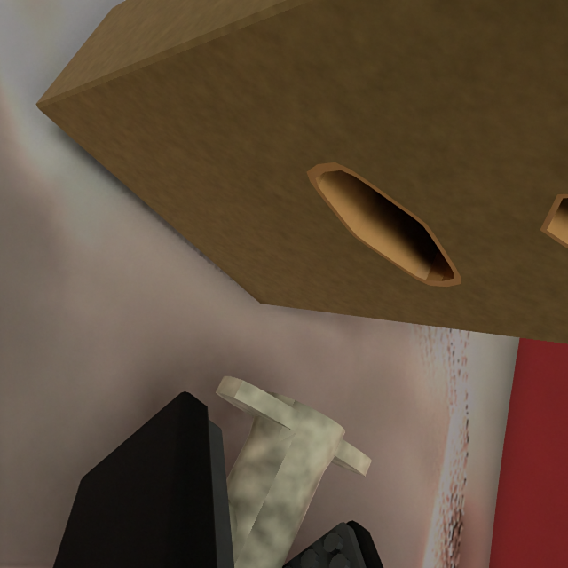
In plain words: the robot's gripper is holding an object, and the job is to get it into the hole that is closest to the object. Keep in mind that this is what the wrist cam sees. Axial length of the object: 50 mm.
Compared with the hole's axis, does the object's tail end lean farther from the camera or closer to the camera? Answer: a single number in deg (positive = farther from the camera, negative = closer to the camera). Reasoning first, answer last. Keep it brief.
If it were straight, the object would be seen about 80° from end-on
It's seen about 82° from end-on
Its tail end leans 82 - 80 = 2° farther from the camera, so its leading end points closer to the camera
=> 2
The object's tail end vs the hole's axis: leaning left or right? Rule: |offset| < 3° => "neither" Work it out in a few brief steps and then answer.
Leading end at (304, 412)
20 mm back along its center line: (252, 525)
If it were straight, that would be at (253, 526)
The difference has a component of 1.2 px left
At about 6.27 px/mm, that's 1.2 / 6.27 = 0.2 mm
Its tail end leans asin(0.2 / 20) = 1° that way, so its leading end points right
=> neither
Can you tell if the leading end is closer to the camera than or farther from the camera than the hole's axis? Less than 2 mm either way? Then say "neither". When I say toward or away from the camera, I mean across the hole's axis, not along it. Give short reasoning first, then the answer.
Leading end at (304, 412), hole at (387, 230)
Gap along the axis ≈ 35.2 mm
Pushed straight in, it lands at (379, 246)
Its miss has a component of 17.7 px farther from the camera
Scale that way ≈ 2.57 px/mm
Offset = 17.7 / 2.57 = 6.9 mm
=> Farther
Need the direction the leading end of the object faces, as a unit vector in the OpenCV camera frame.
[0.44, -0.84, 0.32]
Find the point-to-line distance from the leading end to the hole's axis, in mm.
6.9
